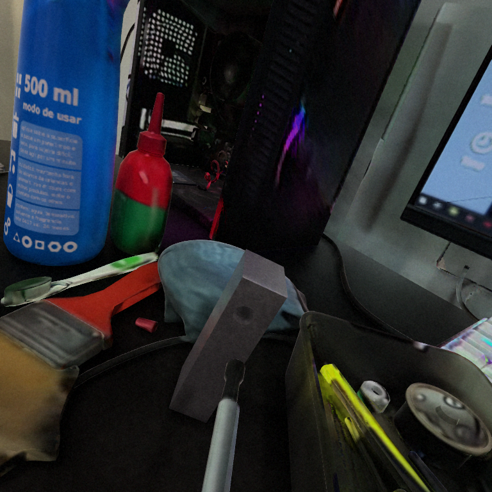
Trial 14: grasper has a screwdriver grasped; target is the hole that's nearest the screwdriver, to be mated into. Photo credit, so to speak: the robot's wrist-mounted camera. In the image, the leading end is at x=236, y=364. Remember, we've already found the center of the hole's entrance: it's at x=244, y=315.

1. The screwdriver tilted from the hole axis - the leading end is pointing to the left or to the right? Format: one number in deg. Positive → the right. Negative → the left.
2
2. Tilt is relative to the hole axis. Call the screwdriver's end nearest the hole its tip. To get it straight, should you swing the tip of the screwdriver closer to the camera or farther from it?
farther
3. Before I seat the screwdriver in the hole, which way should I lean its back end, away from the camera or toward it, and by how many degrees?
Toward the camera, by 5 degrees.
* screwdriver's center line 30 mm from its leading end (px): x=219, y=469
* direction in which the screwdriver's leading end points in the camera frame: [0.10, -0.45, 0.89]
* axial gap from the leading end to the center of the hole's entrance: 26.4 mm
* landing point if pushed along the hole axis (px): x=241, y=315
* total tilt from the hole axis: 5°
